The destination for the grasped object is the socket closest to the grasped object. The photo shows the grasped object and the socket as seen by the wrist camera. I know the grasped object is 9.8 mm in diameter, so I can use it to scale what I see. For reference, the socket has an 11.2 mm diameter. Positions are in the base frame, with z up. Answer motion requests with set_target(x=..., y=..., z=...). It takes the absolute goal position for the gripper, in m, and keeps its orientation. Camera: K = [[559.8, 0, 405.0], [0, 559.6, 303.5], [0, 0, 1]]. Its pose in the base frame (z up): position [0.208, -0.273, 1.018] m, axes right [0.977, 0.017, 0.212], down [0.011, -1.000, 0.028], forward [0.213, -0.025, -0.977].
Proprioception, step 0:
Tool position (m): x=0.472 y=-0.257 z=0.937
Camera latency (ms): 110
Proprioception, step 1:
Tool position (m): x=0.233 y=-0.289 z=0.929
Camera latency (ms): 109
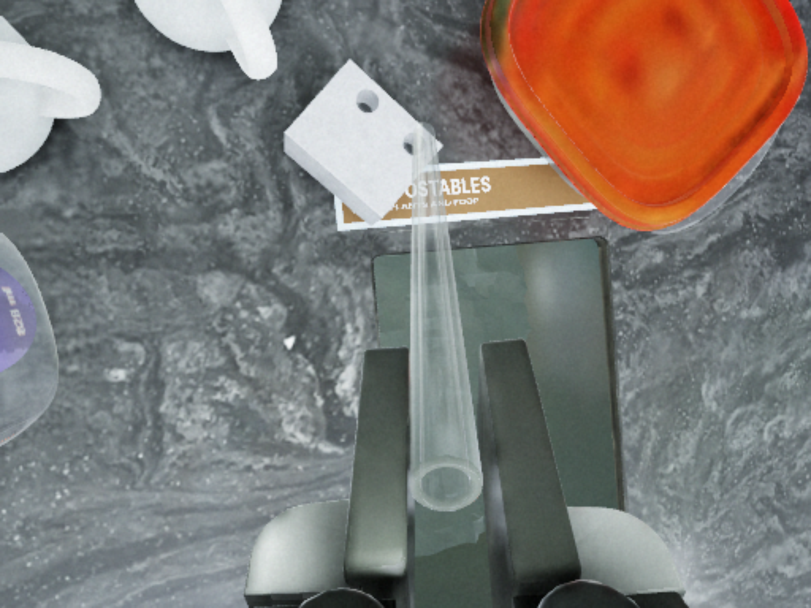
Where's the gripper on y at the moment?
-0.289 m
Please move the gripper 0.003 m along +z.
set_target(x=0.233, y=-0.289, z=0.932)
